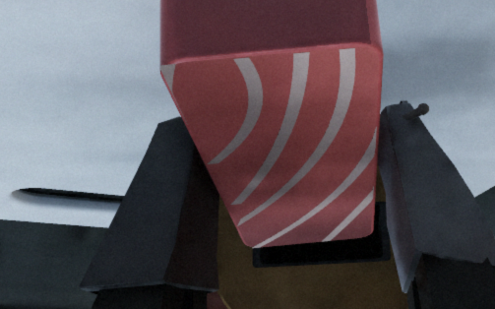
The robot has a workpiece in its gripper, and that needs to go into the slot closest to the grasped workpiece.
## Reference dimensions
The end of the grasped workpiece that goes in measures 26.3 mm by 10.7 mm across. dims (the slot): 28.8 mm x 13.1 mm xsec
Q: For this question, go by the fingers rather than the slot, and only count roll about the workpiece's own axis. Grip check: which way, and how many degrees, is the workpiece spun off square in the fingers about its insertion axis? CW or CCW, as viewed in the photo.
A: CCW 1.9°
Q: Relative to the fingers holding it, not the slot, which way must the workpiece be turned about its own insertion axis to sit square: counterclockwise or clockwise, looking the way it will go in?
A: Clockwise
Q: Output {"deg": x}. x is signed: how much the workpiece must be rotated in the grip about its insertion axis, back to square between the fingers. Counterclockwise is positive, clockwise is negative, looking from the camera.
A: {"deg": -1.9}
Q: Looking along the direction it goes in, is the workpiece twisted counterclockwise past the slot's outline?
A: Yes.
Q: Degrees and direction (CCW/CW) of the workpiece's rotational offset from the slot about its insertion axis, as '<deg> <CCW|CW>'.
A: 2.6 CCW
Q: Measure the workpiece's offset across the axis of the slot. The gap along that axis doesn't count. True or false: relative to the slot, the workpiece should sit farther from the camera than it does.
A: True
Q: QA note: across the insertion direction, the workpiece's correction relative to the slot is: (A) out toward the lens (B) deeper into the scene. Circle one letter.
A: B
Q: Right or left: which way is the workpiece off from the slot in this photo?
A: It's off to the left.
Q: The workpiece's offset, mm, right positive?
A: -2 mm
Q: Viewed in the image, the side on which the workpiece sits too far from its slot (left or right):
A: Left
